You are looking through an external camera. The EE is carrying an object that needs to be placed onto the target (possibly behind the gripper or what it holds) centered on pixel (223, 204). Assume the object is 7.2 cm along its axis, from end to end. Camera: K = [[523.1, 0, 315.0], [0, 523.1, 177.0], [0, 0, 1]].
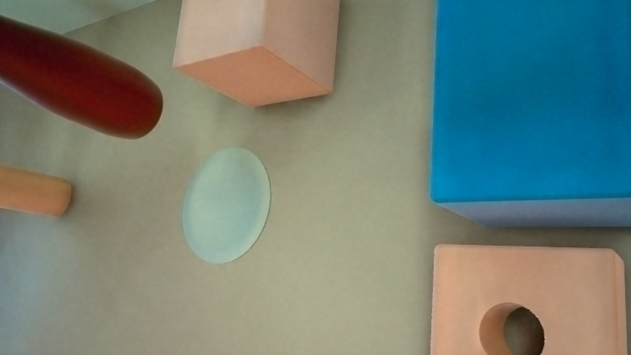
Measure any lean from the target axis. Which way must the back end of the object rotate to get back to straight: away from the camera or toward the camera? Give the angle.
Away from the camera, 10°
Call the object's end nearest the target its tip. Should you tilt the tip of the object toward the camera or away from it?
toward
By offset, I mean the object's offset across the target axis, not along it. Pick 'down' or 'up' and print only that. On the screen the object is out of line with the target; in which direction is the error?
up
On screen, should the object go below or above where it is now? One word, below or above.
below
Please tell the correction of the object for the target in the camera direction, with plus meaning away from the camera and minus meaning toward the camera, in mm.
-16.1 mm
